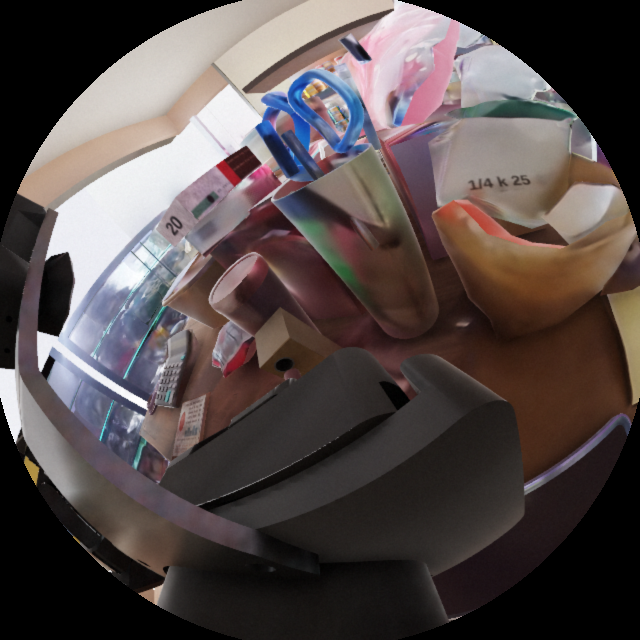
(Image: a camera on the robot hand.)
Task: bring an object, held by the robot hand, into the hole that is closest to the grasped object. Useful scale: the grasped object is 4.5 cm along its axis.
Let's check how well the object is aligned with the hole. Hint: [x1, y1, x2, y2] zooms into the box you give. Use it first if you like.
[240, 310, 340, 410]
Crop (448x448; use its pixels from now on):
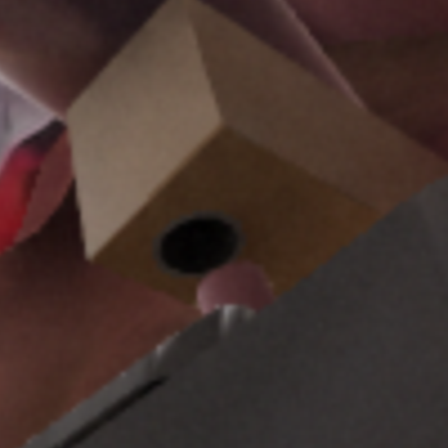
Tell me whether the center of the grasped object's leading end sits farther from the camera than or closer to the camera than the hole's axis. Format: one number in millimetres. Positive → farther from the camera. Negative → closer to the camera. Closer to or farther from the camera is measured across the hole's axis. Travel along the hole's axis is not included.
-1.8
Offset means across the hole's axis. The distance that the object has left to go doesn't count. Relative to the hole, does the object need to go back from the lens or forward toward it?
Back from the lens, 1.8 mm.
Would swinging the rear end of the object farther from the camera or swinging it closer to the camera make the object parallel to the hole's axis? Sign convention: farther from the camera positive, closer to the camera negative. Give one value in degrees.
-4
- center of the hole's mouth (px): (198, 246)
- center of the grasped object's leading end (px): (230, 286)
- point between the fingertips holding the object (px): (273, 378)
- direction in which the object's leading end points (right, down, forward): [-0.41, -0.59, 0.69]
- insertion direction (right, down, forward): [-0.30, -0.57, 0.77]
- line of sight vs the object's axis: 55°
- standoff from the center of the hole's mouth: 10.4 mm
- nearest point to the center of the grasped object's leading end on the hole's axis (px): (213, 299)
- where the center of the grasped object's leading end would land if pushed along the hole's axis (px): (215, 232)
